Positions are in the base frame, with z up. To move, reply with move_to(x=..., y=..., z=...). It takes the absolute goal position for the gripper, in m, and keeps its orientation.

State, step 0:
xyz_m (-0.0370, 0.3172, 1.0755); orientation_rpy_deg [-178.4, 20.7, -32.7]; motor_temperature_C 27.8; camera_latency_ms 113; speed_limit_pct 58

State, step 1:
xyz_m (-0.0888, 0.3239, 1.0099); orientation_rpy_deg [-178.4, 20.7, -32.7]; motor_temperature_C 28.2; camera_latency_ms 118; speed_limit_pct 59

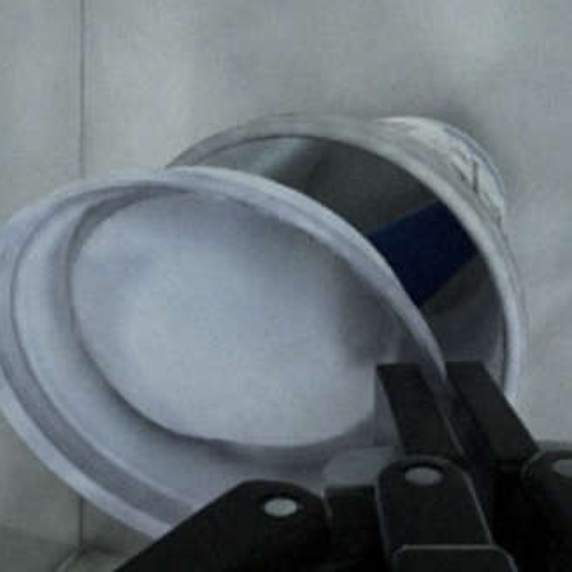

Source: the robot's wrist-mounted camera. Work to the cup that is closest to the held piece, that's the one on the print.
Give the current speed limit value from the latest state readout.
59%

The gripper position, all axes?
(-0.0888, 0.3239, 1.0099)

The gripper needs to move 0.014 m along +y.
move_to(x=-0.0888, y=0.3379, z=1.0099)
